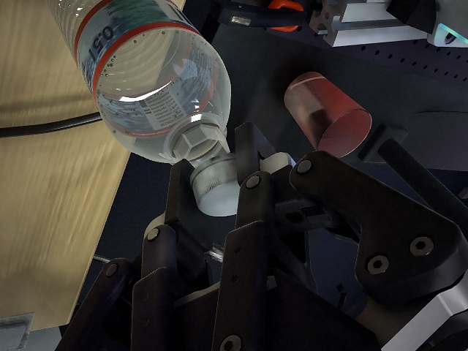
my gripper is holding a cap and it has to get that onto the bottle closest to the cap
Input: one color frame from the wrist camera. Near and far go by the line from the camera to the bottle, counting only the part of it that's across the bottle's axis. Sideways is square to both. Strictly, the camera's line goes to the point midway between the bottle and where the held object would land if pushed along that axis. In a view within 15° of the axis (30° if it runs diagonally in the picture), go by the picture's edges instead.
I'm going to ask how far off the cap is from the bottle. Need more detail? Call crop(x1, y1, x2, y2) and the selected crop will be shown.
crop(140, 70, 290, 220)
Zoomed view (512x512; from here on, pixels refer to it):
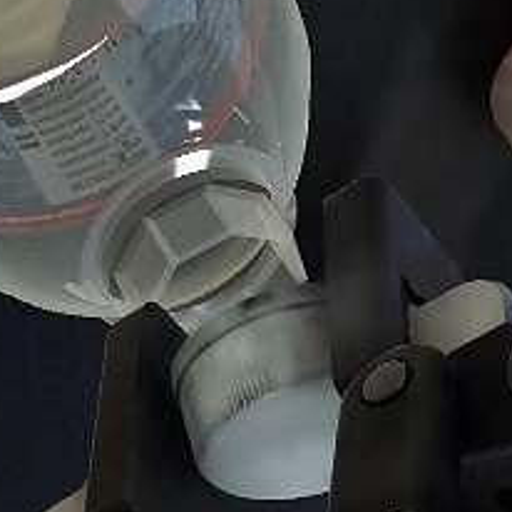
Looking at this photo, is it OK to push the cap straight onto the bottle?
Not yet. Swing the cap's back end 15° right and 5° towards the camera, pivoting on its leading end. Move the cap 0.28 cm left and 0.44 cm away from the camera. Then push it straight on.
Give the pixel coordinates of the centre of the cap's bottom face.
(289, 354)
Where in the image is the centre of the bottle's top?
(225, 297)
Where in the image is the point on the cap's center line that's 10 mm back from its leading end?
(309, 425)
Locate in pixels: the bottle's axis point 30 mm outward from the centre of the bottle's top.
(332, 464)
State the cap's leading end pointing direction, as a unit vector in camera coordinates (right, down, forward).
[-0.24, -0.82, 0.52]
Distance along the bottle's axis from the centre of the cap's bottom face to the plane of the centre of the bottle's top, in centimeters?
1.66 cm
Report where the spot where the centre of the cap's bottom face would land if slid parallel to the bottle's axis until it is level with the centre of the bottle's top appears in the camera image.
(231, 266)
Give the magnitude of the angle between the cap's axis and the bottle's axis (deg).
16
